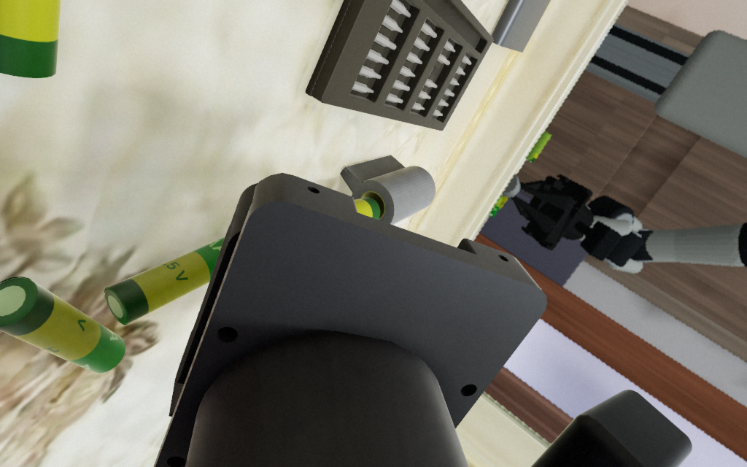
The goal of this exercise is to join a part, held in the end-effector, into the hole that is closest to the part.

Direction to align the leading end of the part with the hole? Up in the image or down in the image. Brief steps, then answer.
Leading end at (368, 210), hole at (371, 206)
Gap along the axis ≈ 6.5 mm
Pushed straight in, it lands at (375, 207)
Its miss has a component of 3.0 px down in the image
Scale that way ≈ 1.94 px/mm
Offset = 3.0 / 1.94 = 1.5 mm
Final answer: up
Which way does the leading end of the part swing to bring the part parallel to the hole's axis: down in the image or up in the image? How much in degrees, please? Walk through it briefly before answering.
Leading end at (368, 210)
10 mm back along its center line: (357, 213)
If it were straight, that would be at (357, 215)
The difference has a component of 1.7 px up in the image
At about 2.06 px/mm, that's 1.7 / 2.06 = 0.8 mm
Its back end leans asin(0.8 / 10) = 5° that way, so its leading end points down in the image
Final answer: 5° up
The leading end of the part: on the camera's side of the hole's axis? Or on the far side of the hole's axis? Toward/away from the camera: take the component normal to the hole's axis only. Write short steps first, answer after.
Leading end at (368, 210), hole at (371, 206)
Gap along the axis ≈ 6.5 mm
Pushed straight in, it lands at (375, 207)
Its miss has a component of 2.8 px towards the camera
Scale that way ≈ 1.58 px/mm
Offset = 2.8 / 1.58 = 1.8 mm
Final answer: camera's side
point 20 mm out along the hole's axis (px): (349, 215)
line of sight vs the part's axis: 35°
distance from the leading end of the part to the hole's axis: 2.4 mm
